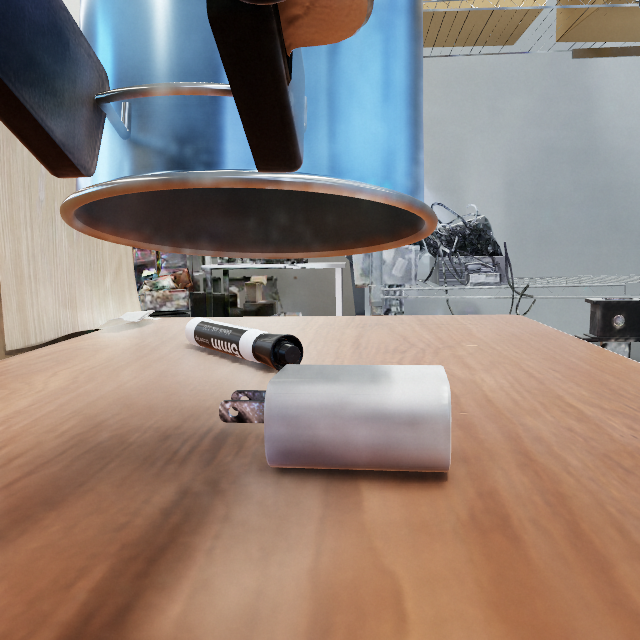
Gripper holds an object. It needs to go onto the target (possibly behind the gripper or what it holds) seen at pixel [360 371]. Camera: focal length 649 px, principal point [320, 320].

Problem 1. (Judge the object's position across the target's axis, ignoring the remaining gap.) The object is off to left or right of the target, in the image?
Left
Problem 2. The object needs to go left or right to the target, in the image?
Right
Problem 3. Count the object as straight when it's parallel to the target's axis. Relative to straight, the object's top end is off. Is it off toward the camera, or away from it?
away
